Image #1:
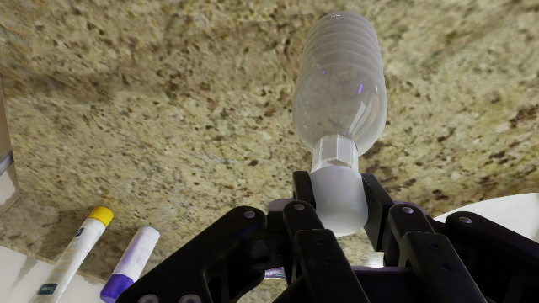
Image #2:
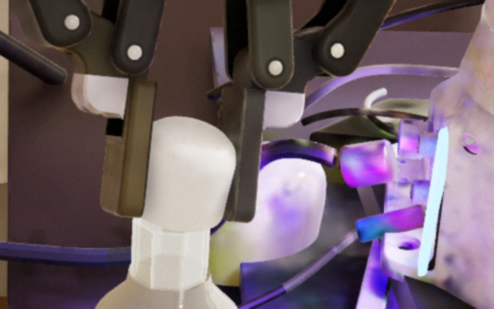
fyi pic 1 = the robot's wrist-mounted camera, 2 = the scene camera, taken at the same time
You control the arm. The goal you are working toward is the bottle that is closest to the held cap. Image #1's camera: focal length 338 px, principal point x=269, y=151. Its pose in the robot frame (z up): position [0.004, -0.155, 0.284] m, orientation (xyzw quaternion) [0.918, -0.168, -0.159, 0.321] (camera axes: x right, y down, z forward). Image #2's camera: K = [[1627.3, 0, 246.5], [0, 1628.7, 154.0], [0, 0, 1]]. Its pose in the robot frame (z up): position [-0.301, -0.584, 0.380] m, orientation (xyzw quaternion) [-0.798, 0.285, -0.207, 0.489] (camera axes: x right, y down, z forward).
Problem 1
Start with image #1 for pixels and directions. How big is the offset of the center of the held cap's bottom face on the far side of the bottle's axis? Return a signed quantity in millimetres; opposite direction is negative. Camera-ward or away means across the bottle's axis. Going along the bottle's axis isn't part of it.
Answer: +1.9
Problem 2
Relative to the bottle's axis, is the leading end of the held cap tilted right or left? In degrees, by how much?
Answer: left, 9°
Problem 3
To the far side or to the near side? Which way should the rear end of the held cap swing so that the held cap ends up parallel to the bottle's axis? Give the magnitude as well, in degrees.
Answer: near side, 6°
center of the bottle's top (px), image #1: x=334, y=174
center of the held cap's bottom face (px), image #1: x=333, y=183
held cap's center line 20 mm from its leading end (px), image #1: x=338, y=218
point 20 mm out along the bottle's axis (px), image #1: x=332, y=204
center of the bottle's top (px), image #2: x=172, y=216
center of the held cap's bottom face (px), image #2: x=173, y=204
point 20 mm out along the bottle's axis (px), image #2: x=174, y=153
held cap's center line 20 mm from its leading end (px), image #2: x=189, y=144
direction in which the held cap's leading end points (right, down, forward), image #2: [-0.24, 0.85, 0.47]
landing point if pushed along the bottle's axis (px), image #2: x=173, y=219
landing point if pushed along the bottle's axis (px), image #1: x=333, y=177
